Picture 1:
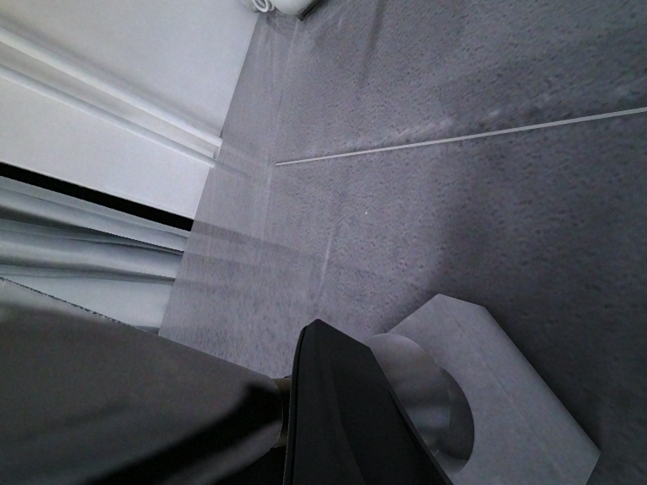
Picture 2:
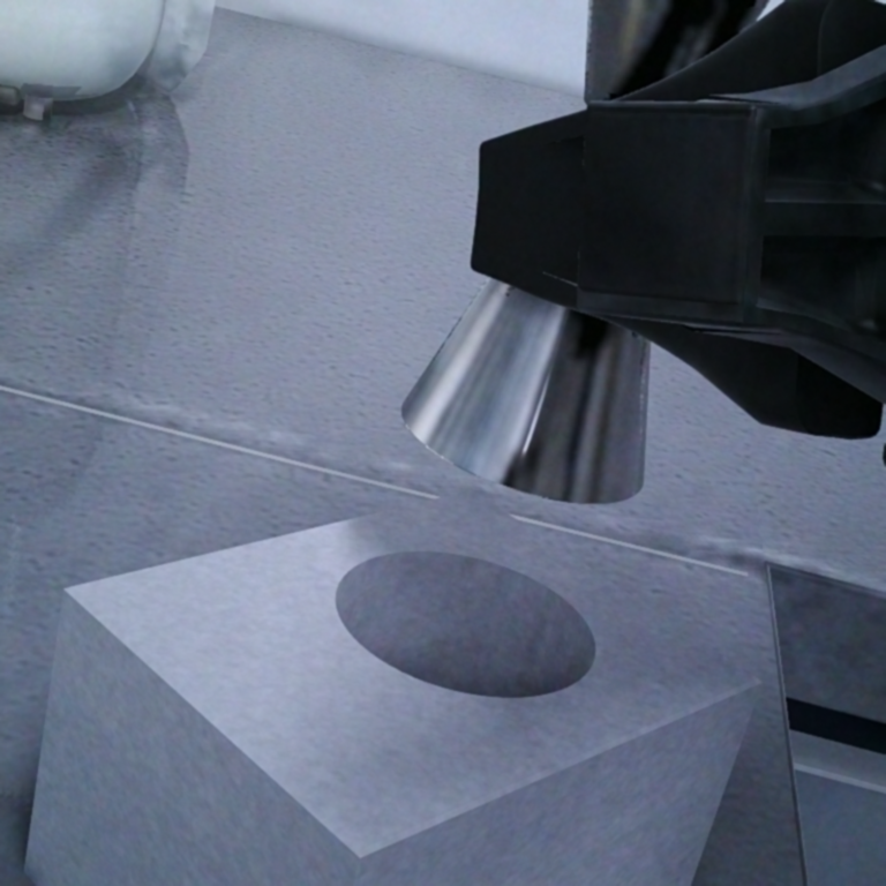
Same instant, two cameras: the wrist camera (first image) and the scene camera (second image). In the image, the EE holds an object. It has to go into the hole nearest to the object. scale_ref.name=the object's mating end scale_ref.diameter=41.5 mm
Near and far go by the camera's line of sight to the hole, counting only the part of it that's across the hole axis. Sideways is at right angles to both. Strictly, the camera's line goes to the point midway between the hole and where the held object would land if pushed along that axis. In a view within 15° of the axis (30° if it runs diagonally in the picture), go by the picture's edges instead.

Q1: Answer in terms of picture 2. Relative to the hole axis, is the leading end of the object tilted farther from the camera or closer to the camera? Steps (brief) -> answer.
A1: If it were straight, the object would be seen about 67° from end-on
It's seen about 70° from end-on
Its tail end leans 70 - 67 = 3° farther from the camera, so its leading end points closer to the camera
Final answer: Closer
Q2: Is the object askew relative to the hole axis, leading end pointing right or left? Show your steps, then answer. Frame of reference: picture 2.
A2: Leading end at [522, 443]
50 mm back along its center line: [620, 152]
If it were straight, that would be at [599, 150]
The difference has a component of 20.4 px right
At about 6.58 px/mm, that's 20.4 / 6.58 = 3.1 mm
Its tail end leans asin(3.1 / 50) = 4° that way, so its leading end points left
Final answer: Left
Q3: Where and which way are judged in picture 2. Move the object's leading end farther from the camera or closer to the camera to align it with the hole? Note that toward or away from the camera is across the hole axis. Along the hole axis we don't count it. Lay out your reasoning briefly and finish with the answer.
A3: Picture 2: leading end at [522, 443], hole at [466, 619]
Picture 1: leading end at [389, 395], hole at [418, 413]
Let g be the gap along the axis, d the offset away from picture 2's camera, and s the offset to the right in picture 2
s ≈ 1.6 mm
In picture 2 it looks 30.0 mm out along the axis: 0.87 g + 0.5 d = 30.0
In picture 1 it looks 7.5 mm out along the axis: 0.52 g - 0.56 d - 0.64 s = 7.5
Solving: g = 28.2 mm, d = 11.0 mm
Final answer: Closer
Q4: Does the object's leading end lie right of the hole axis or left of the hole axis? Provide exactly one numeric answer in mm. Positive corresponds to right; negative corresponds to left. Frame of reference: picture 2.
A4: 1.6
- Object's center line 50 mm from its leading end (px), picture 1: [280, 410]
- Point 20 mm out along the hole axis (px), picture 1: [390, 420]
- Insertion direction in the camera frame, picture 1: [0.72, 0.25, 0.65]
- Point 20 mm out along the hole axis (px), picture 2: [493, 513]
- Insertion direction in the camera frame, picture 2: [-0.21, 0.89, 0.41]
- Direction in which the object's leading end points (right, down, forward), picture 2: [-0.28, 0.89, 0.36]
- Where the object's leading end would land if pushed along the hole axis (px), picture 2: [483, 591]
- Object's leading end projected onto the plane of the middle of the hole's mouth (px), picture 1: [429, 389]
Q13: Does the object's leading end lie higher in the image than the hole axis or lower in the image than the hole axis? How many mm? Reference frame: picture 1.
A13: Higher, 7.6 mm
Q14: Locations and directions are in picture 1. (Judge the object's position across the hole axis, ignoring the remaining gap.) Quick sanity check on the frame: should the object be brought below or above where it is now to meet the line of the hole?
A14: Below
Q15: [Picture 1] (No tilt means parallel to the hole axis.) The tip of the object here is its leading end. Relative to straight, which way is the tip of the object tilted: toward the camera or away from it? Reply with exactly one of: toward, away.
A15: away
